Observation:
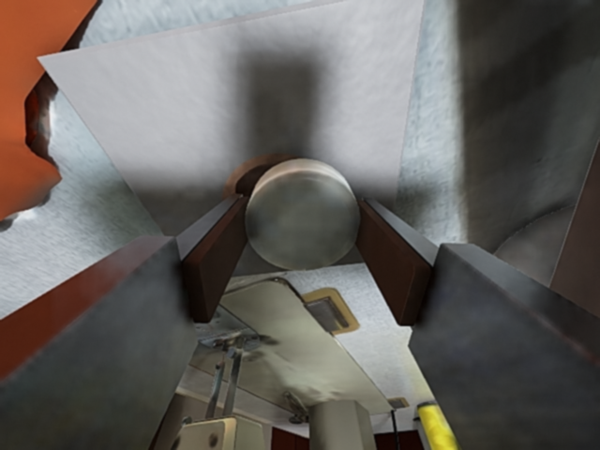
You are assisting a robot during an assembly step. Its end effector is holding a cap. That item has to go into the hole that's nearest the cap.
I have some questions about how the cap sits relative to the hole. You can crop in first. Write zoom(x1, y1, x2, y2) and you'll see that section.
zoom(160, 20, 440, 300)
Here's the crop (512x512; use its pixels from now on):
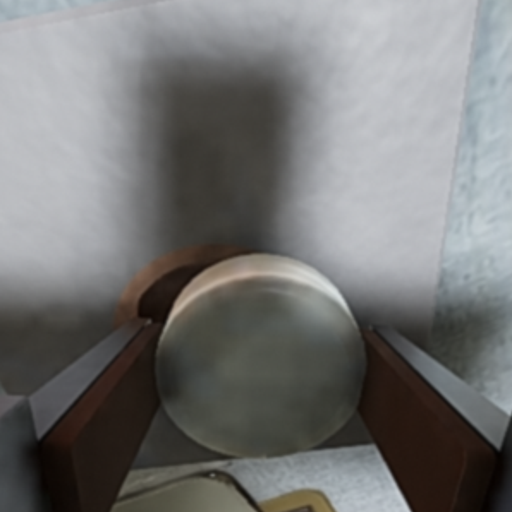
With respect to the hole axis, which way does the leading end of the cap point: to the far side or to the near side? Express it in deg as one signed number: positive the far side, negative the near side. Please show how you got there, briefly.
If it were straight, the cap would be seen about 34° from end-on
It's seen about 29° from end-on
Its rear end leans 34 - 29 = 5° to the near side, so its leading end points to the far side
So: 5
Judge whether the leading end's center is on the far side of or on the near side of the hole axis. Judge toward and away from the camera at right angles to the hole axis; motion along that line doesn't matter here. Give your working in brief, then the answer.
Leading end at (259, 344), hole at (221, 347)
Gap along the axis ≈ 3.4 mm
Pushed straight in, it lands at (259, 336)
Its miss has a component of 12.2 px to the near side
Scale that way ≈ 3.53 px/mm
Offset = 12.2 / 3.53 = 3.5 mm
So: Near side
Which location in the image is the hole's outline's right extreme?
(311, 349)
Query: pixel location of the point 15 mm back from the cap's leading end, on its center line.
(261, 381)
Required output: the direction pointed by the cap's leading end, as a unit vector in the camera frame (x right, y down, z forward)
[-0.02, -0.55, 0.83]
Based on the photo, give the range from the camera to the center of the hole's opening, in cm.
9.5 cm
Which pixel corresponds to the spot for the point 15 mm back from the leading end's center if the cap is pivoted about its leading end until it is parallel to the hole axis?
(261, 386)
